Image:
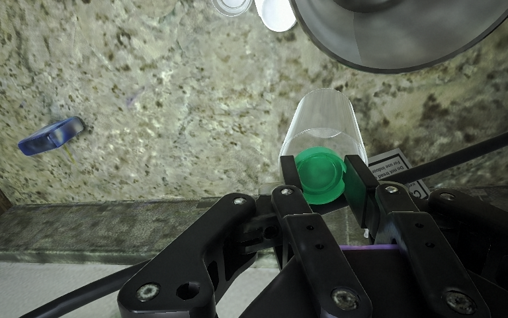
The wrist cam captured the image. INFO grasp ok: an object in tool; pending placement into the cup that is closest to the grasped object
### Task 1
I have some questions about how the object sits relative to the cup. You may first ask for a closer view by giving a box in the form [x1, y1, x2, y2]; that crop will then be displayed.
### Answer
[230, 80, 400, 250]
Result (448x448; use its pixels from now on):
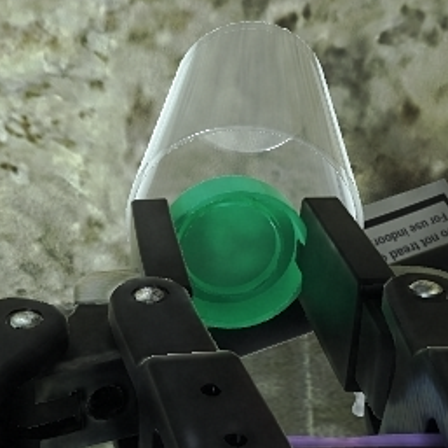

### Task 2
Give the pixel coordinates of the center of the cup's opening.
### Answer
[240, 229]

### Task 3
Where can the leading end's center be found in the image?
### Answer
[227, 242]

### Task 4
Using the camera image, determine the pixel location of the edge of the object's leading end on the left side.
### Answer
[154, 243]

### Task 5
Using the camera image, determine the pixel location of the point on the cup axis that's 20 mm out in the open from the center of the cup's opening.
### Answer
[237, 283]

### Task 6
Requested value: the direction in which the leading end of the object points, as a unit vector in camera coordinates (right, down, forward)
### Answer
[0.01, -0.38, 0.92]

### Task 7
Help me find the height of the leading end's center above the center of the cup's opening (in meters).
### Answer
0.0163 m

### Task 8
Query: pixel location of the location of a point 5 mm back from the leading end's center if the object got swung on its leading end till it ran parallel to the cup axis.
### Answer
[226, 256]

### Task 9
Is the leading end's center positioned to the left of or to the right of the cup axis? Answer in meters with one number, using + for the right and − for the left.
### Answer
-0.0026

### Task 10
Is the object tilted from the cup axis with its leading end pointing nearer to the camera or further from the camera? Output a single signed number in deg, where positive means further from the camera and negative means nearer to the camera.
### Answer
10

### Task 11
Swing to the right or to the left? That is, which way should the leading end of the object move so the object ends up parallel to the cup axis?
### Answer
Right

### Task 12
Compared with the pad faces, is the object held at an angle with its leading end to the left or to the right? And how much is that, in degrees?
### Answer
0°

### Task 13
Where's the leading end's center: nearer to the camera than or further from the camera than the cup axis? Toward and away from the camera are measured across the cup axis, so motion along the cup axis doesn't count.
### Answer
Nearer

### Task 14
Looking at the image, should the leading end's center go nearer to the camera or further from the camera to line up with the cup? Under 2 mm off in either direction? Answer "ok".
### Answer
Further
